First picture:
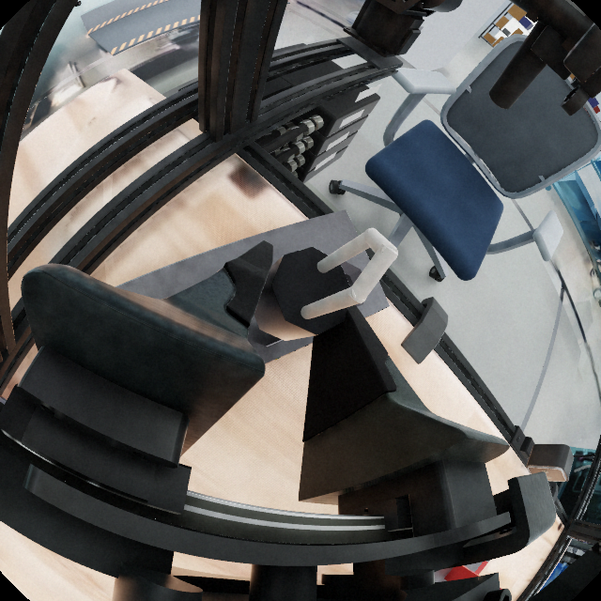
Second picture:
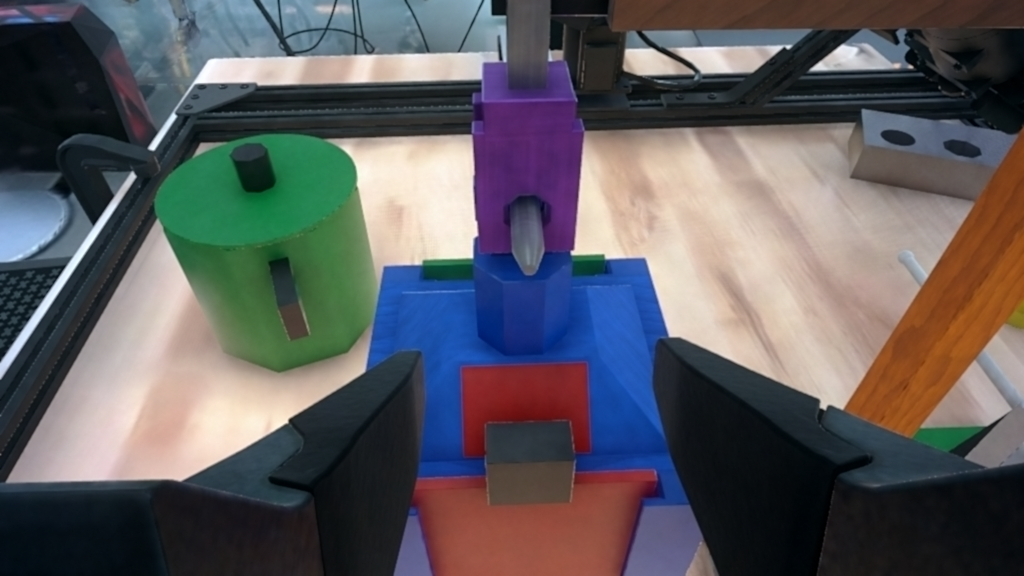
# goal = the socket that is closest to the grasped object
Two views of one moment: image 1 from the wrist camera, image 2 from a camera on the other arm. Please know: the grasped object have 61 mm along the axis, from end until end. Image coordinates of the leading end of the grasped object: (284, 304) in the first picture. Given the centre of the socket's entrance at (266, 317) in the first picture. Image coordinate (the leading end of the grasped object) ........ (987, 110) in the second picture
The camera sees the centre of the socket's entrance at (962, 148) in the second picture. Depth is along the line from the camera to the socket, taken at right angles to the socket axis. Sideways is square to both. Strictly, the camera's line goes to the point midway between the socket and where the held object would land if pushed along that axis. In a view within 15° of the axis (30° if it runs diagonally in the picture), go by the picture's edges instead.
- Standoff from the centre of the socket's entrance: 33.1 mm
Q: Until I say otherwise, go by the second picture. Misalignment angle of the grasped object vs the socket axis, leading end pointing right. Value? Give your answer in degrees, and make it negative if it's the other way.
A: -9
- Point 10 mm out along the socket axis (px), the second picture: (968, 137)
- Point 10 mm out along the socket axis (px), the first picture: (270, 315)
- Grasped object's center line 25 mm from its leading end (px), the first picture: (313, 289)
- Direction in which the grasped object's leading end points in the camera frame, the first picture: [-0.42, 0.20, 0.89]
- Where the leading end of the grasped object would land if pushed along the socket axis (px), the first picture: (270, 315)
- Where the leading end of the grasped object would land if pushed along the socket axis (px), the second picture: (964, 148)
